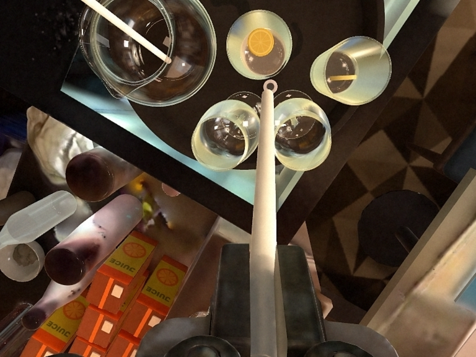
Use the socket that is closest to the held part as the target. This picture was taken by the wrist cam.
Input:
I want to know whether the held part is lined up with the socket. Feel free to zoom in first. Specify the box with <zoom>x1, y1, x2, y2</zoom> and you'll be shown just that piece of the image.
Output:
<zoom>210, 30, 310, 130</zoom>
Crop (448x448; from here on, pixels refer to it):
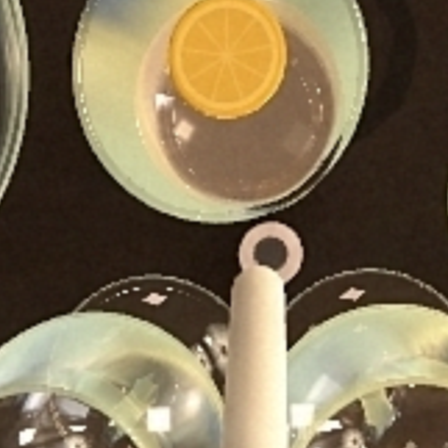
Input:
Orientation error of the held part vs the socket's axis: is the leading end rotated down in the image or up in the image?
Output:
Up
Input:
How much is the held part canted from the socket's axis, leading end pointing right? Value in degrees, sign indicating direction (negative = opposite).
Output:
-0.6
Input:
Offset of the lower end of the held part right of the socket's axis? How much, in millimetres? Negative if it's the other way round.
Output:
-1
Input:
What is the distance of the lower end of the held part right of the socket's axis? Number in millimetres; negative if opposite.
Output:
-1
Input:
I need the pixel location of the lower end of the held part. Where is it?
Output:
(258, 291)
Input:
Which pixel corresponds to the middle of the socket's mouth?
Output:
(270, 254)
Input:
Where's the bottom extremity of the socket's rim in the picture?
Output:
(270, 273)
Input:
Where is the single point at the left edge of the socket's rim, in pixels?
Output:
(252, 254)
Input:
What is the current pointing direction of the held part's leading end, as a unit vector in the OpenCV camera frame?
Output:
[0.08, -0.49, 0.87]
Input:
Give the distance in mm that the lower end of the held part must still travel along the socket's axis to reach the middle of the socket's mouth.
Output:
Can't tell exactly from nearly end-on: roughly 192 to 239 mm. A look from the side would help.
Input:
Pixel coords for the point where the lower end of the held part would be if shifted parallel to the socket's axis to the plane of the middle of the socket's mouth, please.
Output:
(268, 260)
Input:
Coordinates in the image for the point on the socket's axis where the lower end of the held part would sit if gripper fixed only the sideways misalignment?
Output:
(262, 281)
